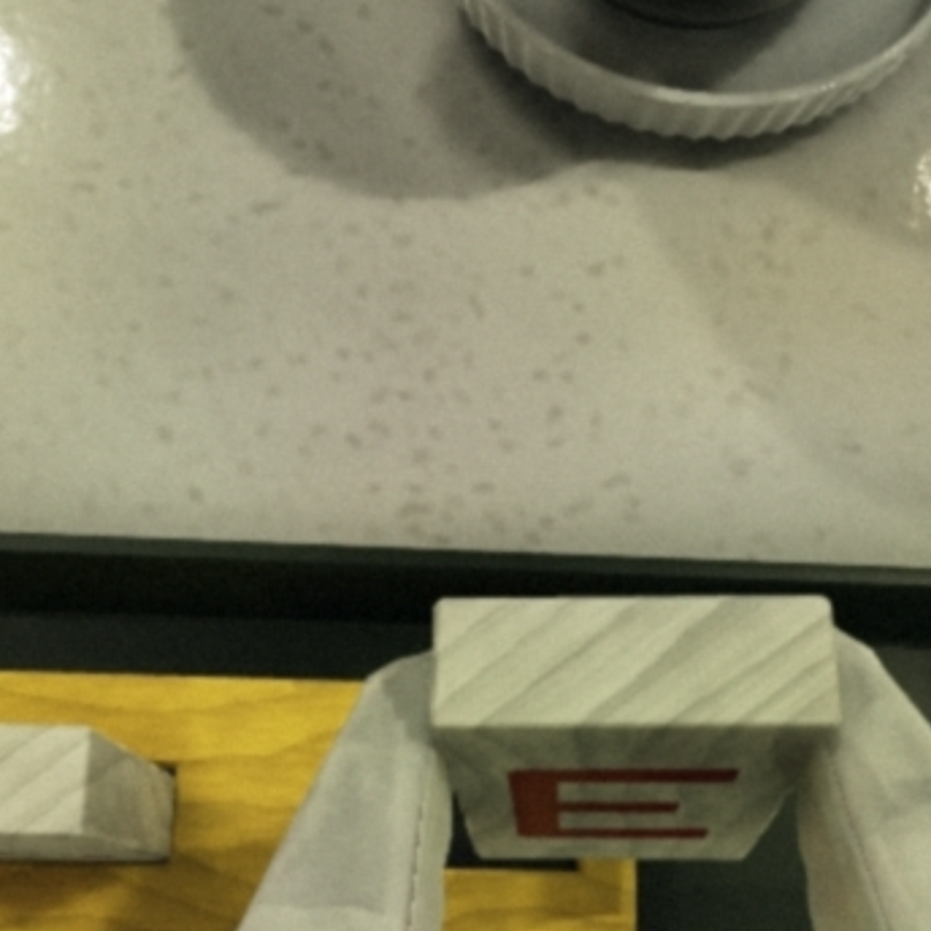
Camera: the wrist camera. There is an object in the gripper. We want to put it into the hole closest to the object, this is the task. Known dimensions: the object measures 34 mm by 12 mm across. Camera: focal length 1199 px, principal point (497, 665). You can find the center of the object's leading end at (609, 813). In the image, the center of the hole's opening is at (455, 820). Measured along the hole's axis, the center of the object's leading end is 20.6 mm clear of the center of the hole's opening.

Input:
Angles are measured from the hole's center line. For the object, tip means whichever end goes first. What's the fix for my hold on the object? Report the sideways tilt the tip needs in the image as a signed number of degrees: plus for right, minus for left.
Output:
-7°
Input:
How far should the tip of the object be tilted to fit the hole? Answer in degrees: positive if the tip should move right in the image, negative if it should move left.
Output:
-7°
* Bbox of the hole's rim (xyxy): [325, 767, 581, 873]
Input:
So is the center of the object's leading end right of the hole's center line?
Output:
Yes
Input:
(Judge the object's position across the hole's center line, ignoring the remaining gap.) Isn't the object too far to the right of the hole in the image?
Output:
Yes
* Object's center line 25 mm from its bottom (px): (617, 759)
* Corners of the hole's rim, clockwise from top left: (330, 767), (581, 774), (581, 873), (325, 868)
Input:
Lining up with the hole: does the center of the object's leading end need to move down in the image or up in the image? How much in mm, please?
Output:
0.6 mm up
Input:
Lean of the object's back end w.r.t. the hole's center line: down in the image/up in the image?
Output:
Up
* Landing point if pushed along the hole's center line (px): (587, 825)
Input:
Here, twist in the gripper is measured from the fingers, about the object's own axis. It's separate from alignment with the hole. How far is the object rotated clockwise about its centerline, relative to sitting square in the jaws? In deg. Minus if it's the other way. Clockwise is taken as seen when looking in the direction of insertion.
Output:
0
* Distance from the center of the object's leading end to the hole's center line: 19.0 mm
